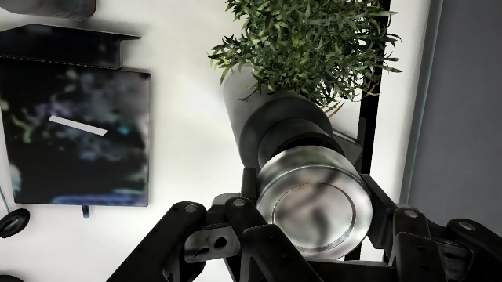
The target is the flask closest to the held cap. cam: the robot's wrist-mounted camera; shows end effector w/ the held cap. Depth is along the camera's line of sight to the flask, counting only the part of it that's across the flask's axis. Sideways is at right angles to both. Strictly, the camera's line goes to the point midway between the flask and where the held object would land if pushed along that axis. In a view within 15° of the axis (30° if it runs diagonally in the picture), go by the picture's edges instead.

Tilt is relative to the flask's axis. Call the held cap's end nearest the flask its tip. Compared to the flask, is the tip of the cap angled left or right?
Right.
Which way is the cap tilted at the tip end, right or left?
Right
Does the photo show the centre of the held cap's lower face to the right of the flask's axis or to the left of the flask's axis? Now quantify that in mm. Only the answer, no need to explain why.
8 mm left
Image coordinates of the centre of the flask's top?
[307, 171]
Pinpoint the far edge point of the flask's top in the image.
[326, 200]
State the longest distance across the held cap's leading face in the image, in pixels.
107
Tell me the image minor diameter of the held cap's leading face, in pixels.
91
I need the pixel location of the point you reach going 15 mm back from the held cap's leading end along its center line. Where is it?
[310, 209]
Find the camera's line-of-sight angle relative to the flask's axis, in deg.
32
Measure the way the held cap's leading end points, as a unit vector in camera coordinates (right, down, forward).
[0.02, -0.37, 0.93]
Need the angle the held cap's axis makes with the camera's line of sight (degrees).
33
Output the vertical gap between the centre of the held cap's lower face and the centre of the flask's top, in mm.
17
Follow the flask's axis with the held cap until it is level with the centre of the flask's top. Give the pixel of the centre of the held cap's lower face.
[296, 179]
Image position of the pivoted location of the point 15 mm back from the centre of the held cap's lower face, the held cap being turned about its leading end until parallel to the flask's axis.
[315, 208]
